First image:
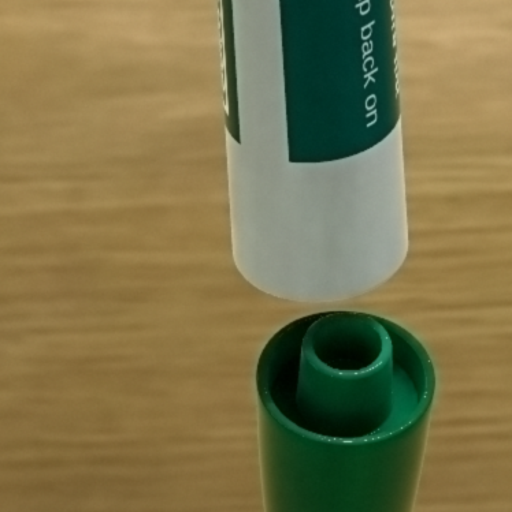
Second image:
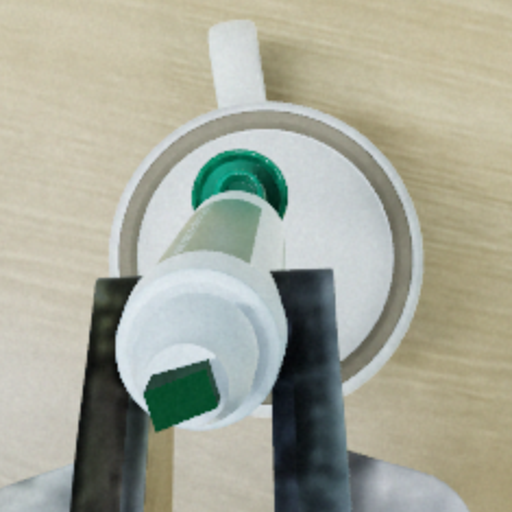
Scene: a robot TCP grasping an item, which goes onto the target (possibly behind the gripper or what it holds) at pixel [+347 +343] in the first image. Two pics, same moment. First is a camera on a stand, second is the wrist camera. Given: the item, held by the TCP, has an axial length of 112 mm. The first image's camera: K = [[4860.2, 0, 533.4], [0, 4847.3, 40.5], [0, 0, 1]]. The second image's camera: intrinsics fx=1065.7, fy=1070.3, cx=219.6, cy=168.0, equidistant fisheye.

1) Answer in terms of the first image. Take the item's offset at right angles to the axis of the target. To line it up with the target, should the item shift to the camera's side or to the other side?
the camera's side
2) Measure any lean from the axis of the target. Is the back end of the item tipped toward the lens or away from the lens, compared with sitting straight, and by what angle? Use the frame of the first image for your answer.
Away from the lens, 11°
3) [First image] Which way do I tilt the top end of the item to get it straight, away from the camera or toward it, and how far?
Toward the camera, 11 degrees
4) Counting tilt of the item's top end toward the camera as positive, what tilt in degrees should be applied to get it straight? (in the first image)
11°
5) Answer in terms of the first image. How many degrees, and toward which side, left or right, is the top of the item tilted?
5 degrees, left
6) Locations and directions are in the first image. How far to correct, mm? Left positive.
-3 mm
